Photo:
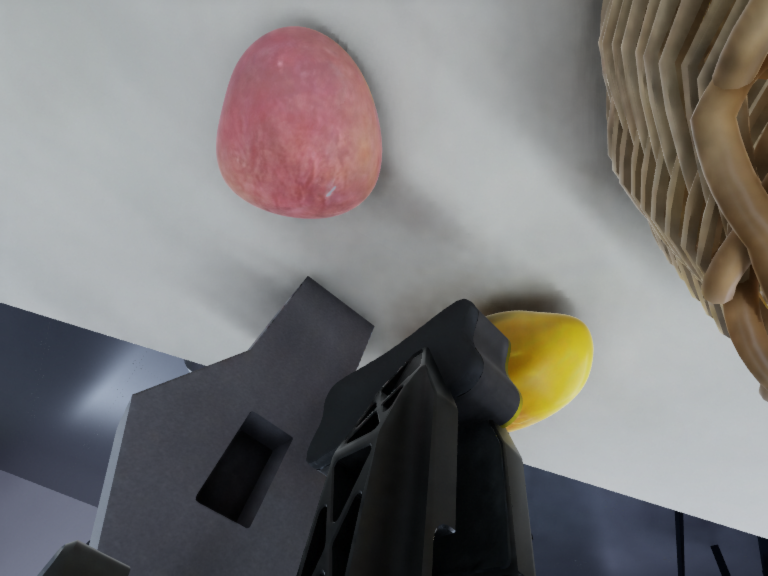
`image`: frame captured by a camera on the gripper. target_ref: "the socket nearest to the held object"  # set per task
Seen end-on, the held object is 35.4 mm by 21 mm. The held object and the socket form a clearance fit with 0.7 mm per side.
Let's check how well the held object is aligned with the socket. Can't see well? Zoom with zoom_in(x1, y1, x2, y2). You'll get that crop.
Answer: zoom_in(140, 106, 610, 576)
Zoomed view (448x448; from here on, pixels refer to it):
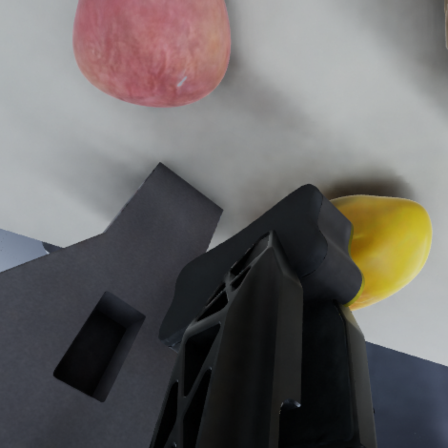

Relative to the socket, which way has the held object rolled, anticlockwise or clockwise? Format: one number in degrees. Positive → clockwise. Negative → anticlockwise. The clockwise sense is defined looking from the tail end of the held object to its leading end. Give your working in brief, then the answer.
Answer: Across its leading end, its midline runs from (166, 302) to (205, 329)
Matched to the socket, that would run from (167, 301) to (205, 330)
So it's rolled about 1° anticlockwise
Final answer: -1

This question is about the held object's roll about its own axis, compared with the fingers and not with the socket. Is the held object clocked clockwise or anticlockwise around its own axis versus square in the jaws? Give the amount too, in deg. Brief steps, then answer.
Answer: Across its leading end, its midline runs from (166, 302) to (205, 329)
Square in the fingers, that would run from (166, 301) to (205, 330)
So it's rolled about 0°
Final answer: 0 degrees

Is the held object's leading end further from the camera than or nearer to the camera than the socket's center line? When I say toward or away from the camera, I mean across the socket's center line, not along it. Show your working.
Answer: Leading end at (186, 316), socket at (104, 341)
Gap along the axis ≈ 33.1 mm
Pushed straight in, it lands at (149, 336)
Its miss has a component of 43.2 px further from the camera
Scale that way ≈ 2.38 px/mm
Offset = 43.2 / 2.38 = 18.2 mm
Final answer: Further

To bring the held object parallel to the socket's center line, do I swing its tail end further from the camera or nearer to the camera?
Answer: Nearer

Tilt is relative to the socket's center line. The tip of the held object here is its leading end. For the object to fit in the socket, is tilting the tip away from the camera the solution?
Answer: Yes
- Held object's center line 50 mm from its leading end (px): (286, 259)
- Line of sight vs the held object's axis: 44 degrees
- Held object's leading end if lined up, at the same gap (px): (138, 320)
